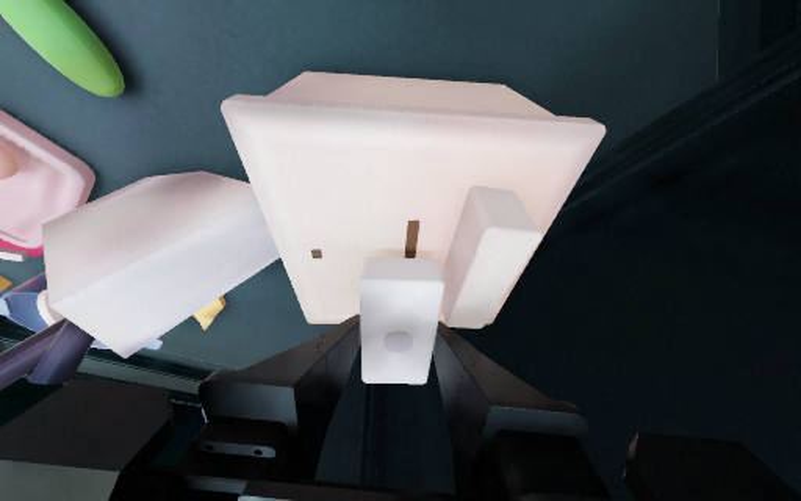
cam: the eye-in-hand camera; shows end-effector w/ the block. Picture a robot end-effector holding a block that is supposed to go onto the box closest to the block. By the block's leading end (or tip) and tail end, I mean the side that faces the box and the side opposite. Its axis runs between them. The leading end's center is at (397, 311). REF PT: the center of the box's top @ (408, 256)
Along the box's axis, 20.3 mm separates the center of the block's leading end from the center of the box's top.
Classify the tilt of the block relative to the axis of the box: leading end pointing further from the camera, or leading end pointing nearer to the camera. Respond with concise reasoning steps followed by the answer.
If it were straight, the block would be seen about 57° from end-on
It's seen about 44° from end-on
Its tail end leans 57 - 44 = 13° nearer to the camera, so its leading end points further from the camera
So: further

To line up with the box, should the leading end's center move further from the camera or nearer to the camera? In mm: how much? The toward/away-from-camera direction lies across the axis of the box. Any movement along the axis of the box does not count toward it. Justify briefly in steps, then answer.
Leading end at (397, 311), box at (408, 256)
Gap along the axis ≈ 20.3 mm
Pushed straight on, it lands at (396, 285)
Its miss has a component of 27.8 px further from the camera
Scale that way ≈ 1.05 px/mm
Offset = 27.8 / 1.05 = 26.5 mm
So: nearer, 26.5 mm

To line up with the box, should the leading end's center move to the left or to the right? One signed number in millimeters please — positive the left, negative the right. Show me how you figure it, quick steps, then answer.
Leading end at (397, 311), box at (408, 256)
Gap along the axis ≈ 20.3 mm
Pushed straight on, it lands at (396, 285)
Its miss has a component of 12.5 px to the left
Scale that way ≈ 1.59 px/mm
Offset = 12.5 / 1.59 = 7.9 mm
So: -7.9
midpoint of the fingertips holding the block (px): (402, 322)
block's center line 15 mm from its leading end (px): (398, 330)
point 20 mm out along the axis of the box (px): (410, 283)
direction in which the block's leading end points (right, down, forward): [-0.03, -0.50, 0.86]
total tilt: 13°
